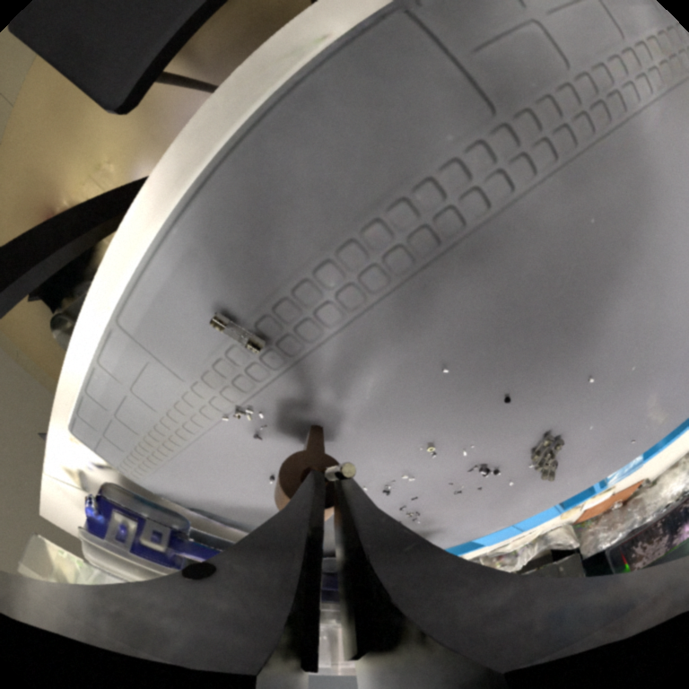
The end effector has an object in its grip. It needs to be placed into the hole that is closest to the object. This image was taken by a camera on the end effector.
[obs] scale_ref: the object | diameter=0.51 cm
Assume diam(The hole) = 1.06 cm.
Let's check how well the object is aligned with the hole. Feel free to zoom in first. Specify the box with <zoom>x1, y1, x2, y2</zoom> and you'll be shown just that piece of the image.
<zoom>260, 390, 410, 540</zoom>
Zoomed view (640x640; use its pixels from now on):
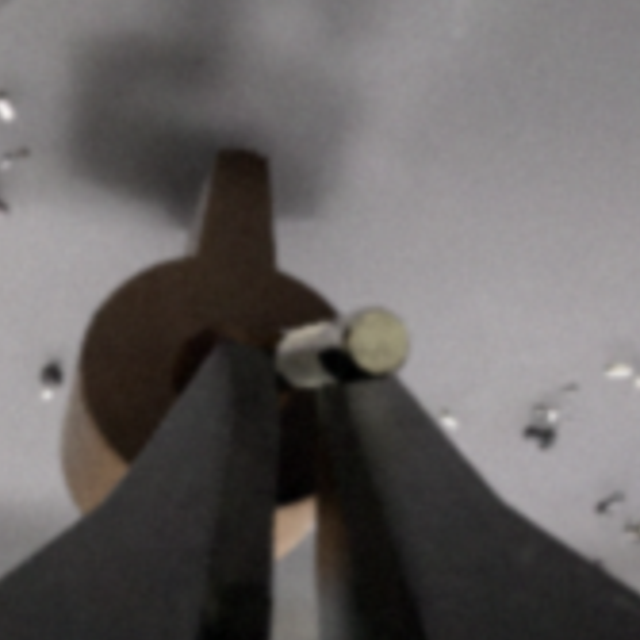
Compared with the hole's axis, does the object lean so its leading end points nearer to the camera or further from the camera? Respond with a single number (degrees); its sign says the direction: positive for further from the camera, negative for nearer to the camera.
19
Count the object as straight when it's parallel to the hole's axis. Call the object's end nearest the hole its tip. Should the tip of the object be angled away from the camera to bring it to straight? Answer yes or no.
no
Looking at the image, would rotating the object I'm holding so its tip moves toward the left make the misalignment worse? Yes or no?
Yes
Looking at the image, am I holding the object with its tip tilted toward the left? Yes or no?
Yes
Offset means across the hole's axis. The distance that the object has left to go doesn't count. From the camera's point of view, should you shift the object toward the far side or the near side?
The far side
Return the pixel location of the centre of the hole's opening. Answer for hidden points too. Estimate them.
[230, 377]
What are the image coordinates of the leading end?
[283, 362]
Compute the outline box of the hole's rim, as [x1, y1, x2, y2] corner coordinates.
[172, 327, 288, 430]
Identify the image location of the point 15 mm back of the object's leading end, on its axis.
[353, 347]
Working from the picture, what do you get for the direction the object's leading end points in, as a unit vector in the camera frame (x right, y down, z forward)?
[-0.39, 0.44, 0.81]
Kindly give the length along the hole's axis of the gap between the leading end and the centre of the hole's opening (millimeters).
11.1 mm
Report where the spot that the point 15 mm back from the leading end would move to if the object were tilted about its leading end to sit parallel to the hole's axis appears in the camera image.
[330, 268]
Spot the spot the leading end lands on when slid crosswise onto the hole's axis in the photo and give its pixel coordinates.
[257, 317]
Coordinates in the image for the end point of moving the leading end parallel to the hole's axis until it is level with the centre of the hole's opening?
[253, 420]
